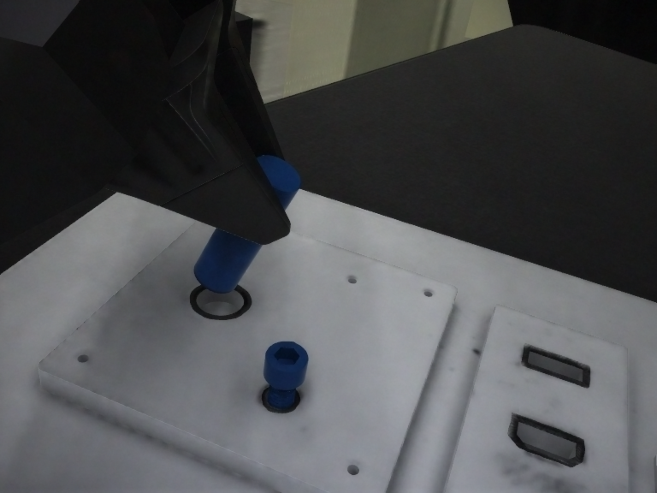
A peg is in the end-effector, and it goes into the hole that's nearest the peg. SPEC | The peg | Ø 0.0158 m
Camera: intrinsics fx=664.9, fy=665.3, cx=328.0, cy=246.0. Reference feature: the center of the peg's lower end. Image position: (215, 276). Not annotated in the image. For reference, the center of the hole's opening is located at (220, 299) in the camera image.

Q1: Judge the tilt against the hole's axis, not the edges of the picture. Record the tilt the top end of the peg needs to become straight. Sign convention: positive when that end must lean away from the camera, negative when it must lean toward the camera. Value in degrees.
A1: 8°
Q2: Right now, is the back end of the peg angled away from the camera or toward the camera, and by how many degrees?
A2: Toward the camera, 8 degrees
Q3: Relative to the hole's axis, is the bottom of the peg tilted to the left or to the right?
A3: left
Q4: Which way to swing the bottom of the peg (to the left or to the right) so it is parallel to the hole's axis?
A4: right
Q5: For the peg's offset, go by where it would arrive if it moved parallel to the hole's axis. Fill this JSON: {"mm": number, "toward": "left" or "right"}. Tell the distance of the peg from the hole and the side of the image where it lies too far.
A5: {"mm": 2.2, "toward": "left"}
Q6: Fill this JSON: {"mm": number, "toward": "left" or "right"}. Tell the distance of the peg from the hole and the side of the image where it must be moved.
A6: {"mm": 2.2, "toward": "right"}
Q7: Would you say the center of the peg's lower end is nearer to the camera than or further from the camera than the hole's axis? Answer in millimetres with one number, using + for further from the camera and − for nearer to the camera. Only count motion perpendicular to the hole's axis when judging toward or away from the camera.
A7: -3.0
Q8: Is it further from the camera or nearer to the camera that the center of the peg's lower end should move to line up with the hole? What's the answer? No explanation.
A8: further
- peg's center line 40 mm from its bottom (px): (265, 194)
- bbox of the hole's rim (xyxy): [196, 285, 244, 315]
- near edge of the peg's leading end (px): (212, 293)
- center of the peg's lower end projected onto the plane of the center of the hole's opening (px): (213, 305)
